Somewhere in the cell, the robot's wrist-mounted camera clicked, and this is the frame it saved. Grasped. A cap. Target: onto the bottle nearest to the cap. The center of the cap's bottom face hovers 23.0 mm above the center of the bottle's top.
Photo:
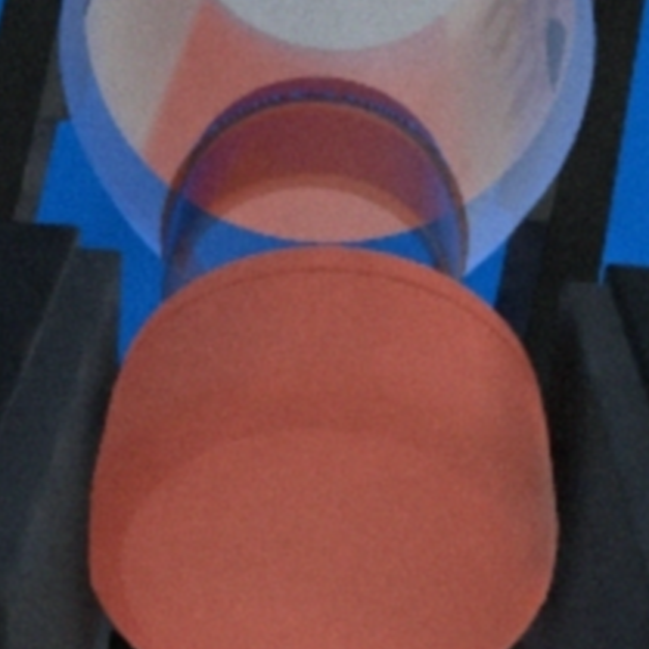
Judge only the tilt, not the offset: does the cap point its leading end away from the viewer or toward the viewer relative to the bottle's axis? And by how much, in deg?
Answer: 11 degrees toward

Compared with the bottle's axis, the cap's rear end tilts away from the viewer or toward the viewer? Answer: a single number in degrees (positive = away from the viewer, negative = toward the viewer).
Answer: 11

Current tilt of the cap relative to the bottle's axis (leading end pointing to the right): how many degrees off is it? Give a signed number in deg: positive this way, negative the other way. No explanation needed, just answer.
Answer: 1

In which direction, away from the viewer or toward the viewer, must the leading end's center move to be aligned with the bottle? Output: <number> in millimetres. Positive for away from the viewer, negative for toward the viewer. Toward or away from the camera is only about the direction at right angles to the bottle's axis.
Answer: 4.4

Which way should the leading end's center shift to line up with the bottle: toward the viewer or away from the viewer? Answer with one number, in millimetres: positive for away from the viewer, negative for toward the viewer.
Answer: 4.4

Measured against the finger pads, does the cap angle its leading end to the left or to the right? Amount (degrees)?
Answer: 0 degrees
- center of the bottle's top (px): (310, 310)
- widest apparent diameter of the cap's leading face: 423 px
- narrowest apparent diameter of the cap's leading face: 320 px
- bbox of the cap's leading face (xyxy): [116, 238, 539, 560]
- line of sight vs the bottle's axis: 28 degrees
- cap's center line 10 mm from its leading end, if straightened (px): (326, 492)
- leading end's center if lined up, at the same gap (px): (300, 464)
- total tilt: 11 degrees
